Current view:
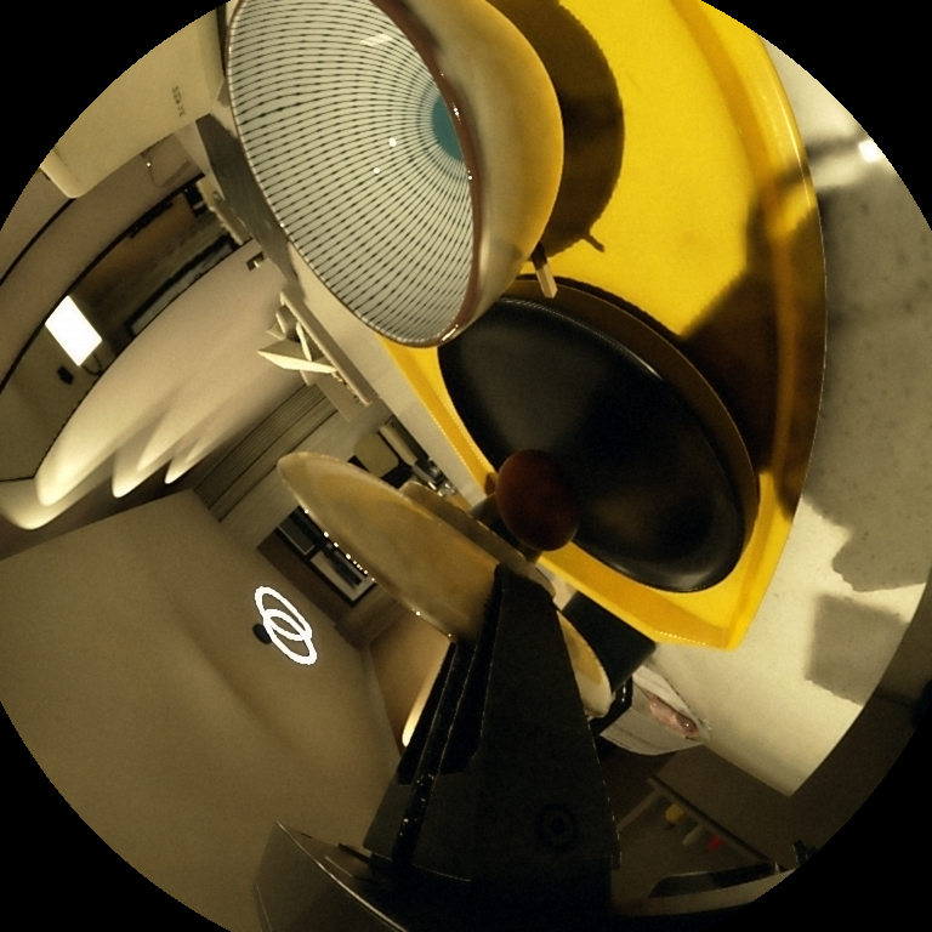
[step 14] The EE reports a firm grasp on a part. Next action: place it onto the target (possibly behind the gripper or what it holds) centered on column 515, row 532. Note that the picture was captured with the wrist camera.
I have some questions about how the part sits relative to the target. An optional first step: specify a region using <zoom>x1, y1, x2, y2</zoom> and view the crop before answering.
<zoom>350, 410, 610, 670</zoom>
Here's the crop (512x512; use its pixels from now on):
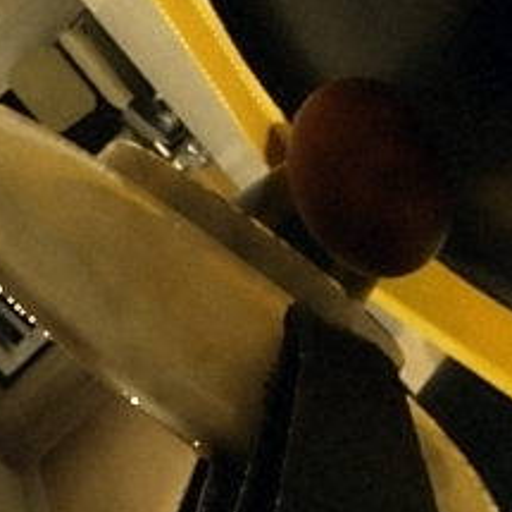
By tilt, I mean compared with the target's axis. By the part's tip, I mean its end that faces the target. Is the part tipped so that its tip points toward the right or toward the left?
Its tip points toward the left.
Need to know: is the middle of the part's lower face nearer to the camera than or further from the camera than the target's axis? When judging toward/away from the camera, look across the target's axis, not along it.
Nearer
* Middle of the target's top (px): (326, 241)
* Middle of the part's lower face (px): (258, 256)
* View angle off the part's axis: 83°
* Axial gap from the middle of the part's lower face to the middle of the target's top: 17.2 mm
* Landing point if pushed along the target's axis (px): (308, 206)
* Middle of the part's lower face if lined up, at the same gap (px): (280, 288)
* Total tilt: 8°
